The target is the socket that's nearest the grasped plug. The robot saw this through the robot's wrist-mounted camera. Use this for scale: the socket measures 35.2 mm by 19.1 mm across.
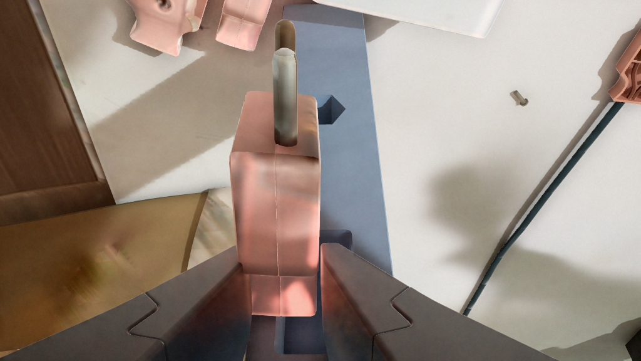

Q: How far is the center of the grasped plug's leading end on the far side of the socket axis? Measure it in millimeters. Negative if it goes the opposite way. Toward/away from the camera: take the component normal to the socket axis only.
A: -1.6
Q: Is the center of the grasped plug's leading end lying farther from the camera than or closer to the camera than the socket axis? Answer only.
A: Closer
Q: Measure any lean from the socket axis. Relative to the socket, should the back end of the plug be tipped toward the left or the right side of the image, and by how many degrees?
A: Toward the left side, 4.0 degrees
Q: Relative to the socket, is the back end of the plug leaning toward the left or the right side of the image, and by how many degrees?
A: Toward the right side, 4.0 degrees
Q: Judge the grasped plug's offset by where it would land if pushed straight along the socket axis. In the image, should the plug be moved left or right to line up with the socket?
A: Right
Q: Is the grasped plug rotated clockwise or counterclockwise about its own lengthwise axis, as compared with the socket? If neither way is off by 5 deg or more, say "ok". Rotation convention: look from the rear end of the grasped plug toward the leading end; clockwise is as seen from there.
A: ok
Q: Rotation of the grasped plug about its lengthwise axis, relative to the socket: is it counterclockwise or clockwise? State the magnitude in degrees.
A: Counterclockwise, 1.7 deg
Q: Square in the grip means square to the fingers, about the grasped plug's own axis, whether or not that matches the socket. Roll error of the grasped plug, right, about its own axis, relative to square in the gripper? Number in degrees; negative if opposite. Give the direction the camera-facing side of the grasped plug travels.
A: 0.0
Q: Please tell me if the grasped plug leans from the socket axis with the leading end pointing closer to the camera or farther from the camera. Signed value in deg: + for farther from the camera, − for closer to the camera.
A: -14.6
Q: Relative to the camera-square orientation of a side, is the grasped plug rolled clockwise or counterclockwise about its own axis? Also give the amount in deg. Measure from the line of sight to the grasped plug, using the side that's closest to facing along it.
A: Clockwise, 2.3 deg
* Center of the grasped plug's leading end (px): (283,286)
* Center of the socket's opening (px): (316,285)
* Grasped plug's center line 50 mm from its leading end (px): (281,87)
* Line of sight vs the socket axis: 32.5 deg
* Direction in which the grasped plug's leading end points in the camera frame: [-0.03, 0.86, 0.51]
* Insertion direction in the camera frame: [0.02, 0.70, 0.72]
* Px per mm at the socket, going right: 4.1
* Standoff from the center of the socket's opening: 3.5 mm
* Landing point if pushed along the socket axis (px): (284,294)
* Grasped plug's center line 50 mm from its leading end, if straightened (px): (263,124)
